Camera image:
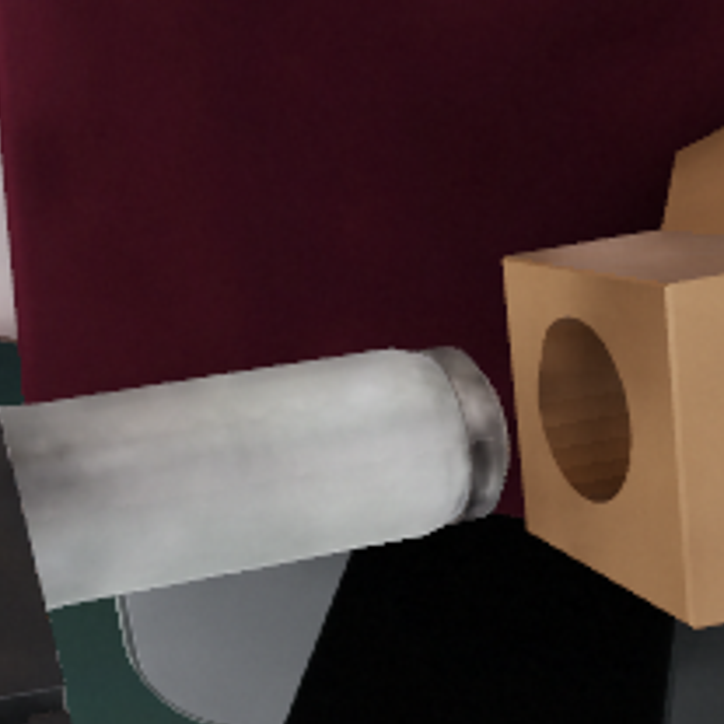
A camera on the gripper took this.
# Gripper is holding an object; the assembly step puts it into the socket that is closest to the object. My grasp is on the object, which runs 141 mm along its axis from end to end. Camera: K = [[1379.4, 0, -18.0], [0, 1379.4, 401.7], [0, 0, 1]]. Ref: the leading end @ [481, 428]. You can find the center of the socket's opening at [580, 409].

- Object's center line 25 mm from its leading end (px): [300, 460]
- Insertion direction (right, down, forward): [0.98, -0.17, 0.04]
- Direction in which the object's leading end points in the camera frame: [0.98, -0.17, 0.05]
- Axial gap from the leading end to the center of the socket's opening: 16.1 mm
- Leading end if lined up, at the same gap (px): [467, 429]
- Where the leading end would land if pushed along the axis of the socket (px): [597, 407]
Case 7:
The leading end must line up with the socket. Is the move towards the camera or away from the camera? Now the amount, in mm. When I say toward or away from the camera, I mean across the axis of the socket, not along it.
4.8 mm away
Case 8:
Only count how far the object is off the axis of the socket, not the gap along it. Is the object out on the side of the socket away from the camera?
No
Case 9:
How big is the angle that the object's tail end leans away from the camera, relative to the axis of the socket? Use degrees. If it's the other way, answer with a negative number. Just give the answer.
-1
